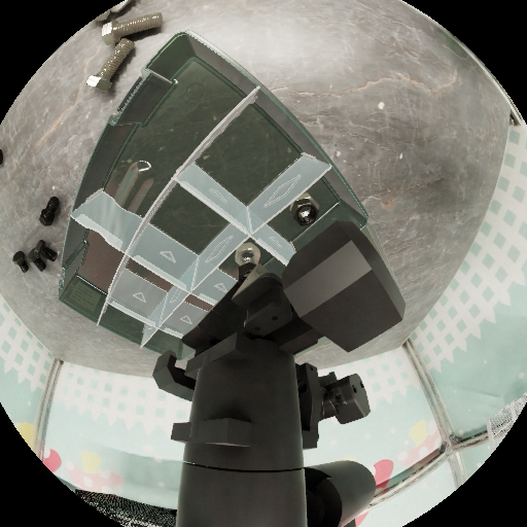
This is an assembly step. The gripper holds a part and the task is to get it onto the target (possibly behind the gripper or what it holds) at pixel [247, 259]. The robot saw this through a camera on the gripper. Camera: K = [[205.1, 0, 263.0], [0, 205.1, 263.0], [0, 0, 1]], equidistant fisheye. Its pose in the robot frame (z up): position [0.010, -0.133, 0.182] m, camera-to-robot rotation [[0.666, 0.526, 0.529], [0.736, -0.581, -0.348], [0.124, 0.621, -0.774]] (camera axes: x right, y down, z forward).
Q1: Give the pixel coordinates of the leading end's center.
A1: (248, 271)
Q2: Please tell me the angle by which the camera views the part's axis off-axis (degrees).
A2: 44°
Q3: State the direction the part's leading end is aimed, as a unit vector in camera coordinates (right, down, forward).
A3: [-0.14, -0.66, 0.74]
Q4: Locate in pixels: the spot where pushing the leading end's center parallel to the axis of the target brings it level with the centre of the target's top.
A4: (247, 260)
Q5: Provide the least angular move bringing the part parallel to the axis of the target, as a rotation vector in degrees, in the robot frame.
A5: [-2, -3, 0]
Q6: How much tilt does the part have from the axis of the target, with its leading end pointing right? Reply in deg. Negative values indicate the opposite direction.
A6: -1
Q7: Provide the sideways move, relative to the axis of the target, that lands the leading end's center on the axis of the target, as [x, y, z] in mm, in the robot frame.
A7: [-1.4, 1.7, 0.0]
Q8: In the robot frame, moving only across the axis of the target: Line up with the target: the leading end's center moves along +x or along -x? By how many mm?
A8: -x, 1 mm
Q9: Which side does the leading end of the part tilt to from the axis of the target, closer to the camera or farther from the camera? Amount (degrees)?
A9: Closer, 3°
